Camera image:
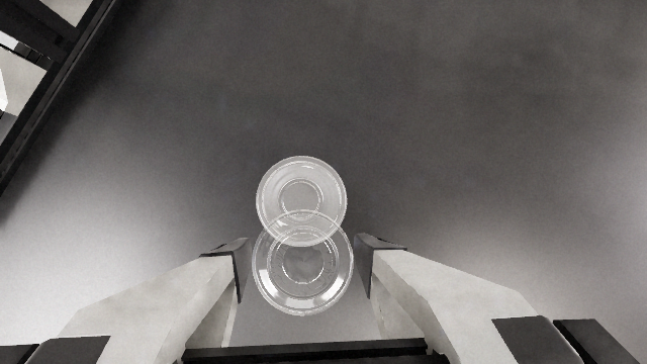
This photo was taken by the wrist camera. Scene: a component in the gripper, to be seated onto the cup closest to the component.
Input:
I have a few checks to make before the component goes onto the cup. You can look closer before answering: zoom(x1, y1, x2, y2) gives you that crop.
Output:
zoom(100, 14, 450, 364)
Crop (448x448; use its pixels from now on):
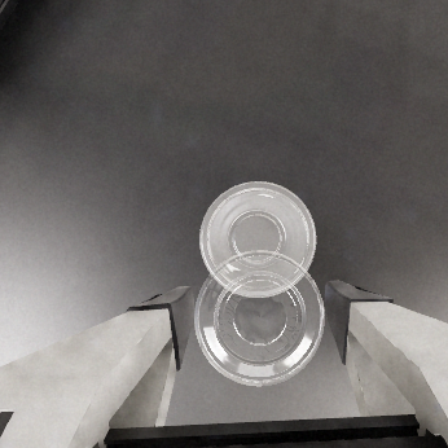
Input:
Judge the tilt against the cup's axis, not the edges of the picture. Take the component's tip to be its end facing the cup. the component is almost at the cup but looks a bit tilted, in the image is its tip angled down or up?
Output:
its tip is angled down.
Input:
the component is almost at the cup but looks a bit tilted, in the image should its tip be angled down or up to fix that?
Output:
its tip should be angled up.
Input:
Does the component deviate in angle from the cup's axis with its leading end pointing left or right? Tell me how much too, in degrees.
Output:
1° right
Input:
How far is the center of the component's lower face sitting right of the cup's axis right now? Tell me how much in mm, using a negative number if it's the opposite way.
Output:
1
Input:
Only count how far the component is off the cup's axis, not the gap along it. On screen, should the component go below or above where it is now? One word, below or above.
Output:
above
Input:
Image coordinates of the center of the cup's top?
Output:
(258, 239)
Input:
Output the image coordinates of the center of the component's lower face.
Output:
(260, 316)
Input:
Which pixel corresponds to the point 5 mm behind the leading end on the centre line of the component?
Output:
(259, 316)
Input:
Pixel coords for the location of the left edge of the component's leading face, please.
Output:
(192, 317)
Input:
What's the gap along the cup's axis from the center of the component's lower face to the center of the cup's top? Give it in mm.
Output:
Can't tell exactly from nearly end-on: about 1 to 19 mm. A side view would help.
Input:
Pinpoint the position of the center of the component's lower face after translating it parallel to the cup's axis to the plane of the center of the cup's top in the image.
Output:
(259, 314)
